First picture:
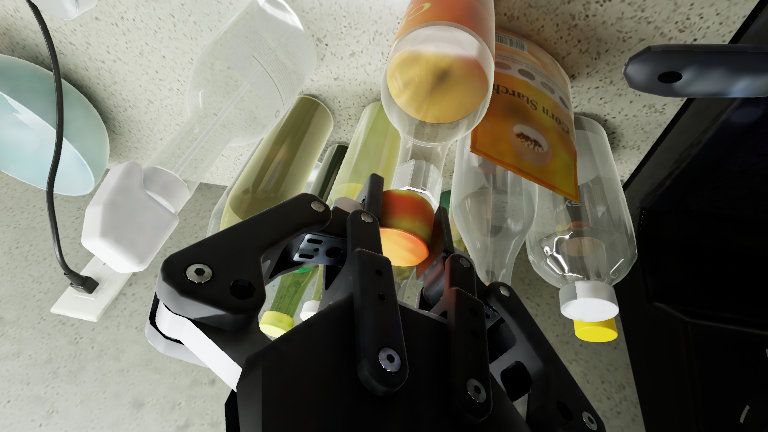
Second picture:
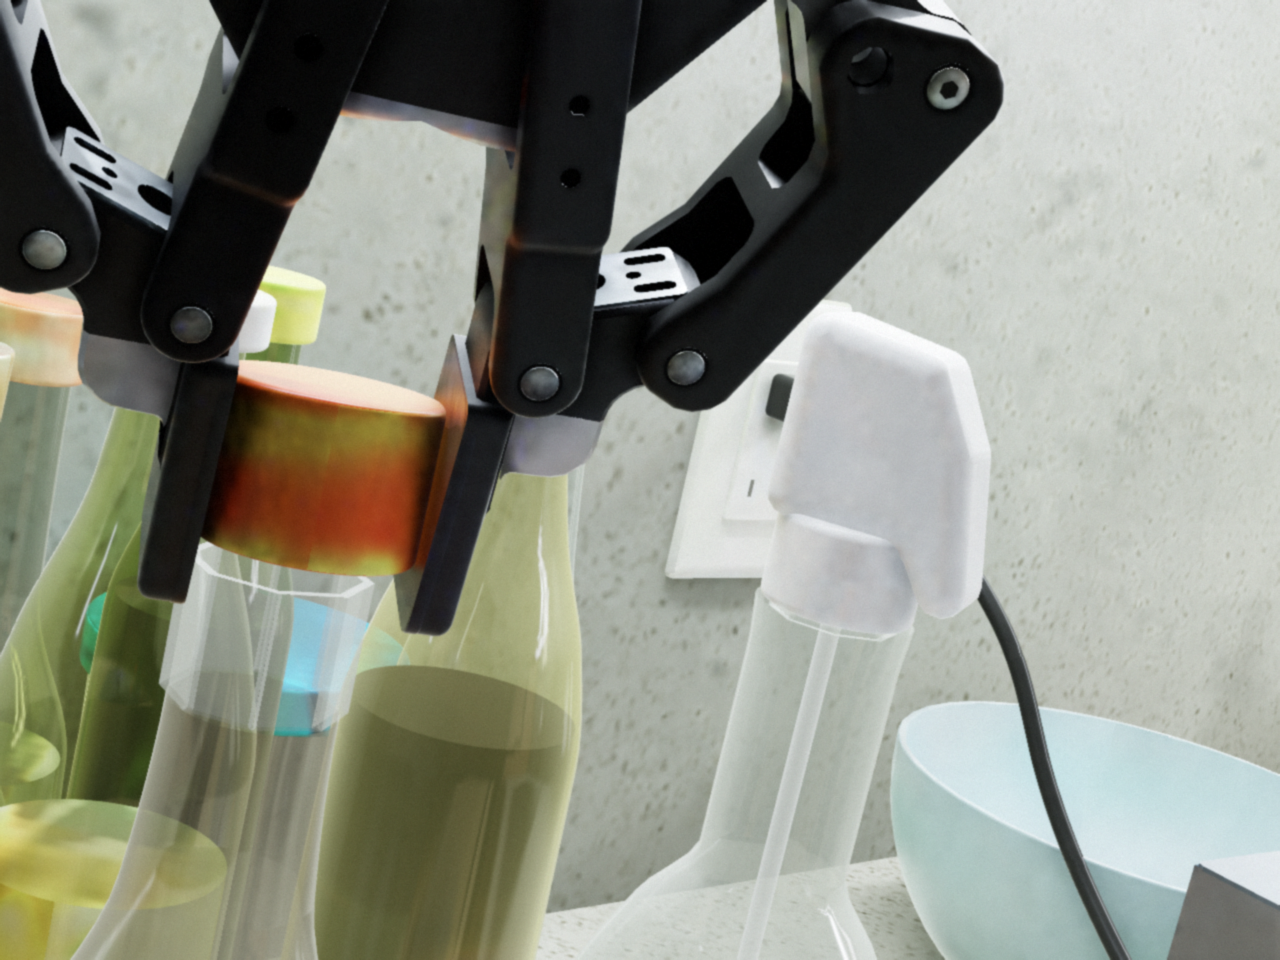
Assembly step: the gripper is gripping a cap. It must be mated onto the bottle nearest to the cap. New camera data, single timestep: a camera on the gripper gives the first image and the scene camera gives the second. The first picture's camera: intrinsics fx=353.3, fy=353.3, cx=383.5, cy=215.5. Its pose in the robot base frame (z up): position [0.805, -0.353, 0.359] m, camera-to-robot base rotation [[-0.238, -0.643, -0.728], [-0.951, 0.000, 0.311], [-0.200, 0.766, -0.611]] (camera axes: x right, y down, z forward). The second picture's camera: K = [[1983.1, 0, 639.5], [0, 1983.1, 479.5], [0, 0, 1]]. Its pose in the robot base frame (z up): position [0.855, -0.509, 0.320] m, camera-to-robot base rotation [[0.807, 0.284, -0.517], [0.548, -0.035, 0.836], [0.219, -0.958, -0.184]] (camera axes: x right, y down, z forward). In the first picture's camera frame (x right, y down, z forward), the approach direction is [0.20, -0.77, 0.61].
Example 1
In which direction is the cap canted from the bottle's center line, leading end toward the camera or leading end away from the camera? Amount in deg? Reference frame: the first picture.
toward, 2°

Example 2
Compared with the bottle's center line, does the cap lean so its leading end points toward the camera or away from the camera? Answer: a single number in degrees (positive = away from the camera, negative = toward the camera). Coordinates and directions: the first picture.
-2

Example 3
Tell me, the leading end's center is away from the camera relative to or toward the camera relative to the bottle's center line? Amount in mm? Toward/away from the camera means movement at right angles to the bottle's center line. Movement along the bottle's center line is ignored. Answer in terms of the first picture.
away, 2 mm

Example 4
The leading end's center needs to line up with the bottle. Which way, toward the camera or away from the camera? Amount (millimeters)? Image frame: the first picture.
toward, 2 mm

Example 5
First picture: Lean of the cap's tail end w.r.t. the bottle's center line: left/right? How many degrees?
left, 1°

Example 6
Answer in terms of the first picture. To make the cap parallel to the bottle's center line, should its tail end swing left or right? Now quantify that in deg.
right, 1°
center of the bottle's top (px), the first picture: (412, 205)
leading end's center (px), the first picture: (403, 209)
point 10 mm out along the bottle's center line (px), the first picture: (408, 221)
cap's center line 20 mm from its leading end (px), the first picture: (394, 244)
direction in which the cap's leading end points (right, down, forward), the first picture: [0.22, -0.78, 0.58]
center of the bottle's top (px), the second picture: (280, 567)
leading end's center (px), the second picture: (303, 546)
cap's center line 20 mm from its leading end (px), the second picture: (330, 404)
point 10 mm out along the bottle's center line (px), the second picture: (294, 496)
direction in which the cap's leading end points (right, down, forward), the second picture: [-0.21, 0.97, 0.15]
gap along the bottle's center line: 3 mm
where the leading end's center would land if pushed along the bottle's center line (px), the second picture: (299, 564)
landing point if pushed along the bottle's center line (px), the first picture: (403, 205)

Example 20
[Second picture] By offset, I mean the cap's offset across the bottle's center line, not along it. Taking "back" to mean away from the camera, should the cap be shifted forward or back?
forward

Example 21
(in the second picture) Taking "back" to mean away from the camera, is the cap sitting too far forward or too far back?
too far back
